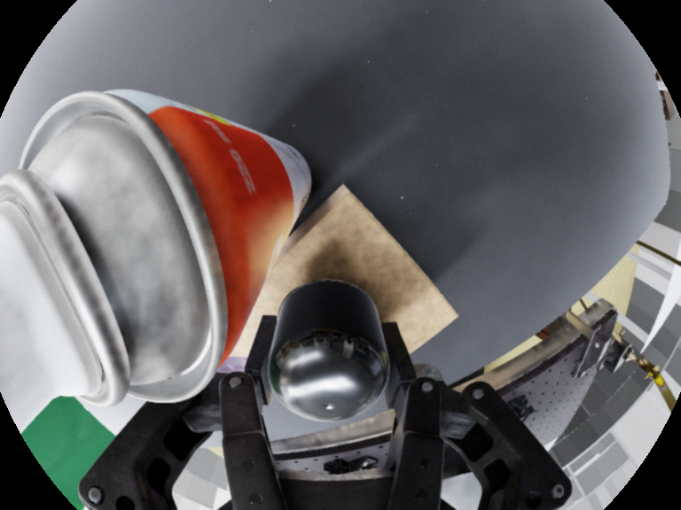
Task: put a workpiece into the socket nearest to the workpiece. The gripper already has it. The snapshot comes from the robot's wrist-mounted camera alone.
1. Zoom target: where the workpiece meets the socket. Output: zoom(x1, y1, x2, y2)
zoom(220, 220, 490, 490)
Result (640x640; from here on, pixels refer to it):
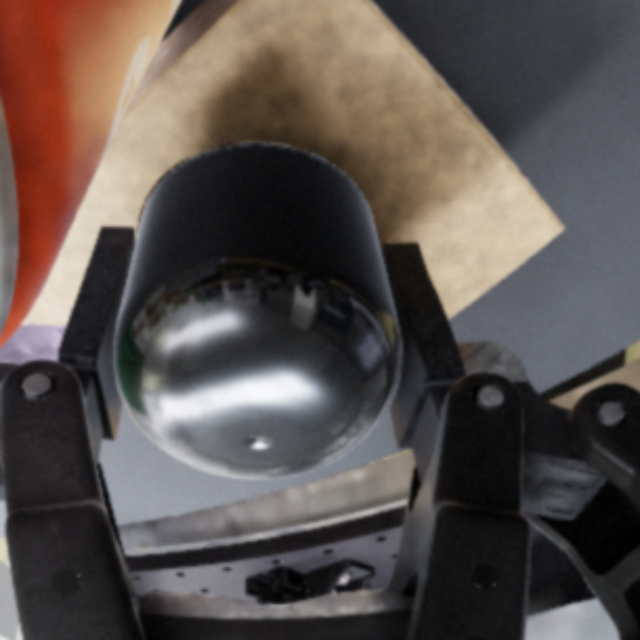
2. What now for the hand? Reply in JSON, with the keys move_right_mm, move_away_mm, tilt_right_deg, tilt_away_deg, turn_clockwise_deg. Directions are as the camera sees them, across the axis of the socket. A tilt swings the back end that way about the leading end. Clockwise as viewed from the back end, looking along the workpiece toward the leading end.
{"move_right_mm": -0.8, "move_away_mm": 3.9, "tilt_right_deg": 1, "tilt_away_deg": -1, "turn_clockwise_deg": 0}
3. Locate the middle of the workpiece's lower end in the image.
[257, 246]
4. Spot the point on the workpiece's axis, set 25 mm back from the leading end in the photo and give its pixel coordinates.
[257, 325]
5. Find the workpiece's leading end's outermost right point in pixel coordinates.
[374, 243]
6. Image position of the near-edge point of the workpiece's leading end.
[256, 141]
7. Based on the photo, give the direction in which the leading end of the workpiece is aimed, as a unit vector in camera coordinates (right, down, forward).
[-0.04, -0.38, 0.92]
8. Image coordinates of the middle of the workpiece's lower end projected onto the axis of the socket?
[253, 259]
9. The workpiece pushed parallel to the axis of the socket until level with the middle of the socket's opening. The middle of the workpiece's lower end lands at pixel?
[257, 232]
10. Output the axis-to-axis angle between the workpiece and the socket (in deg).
1.6
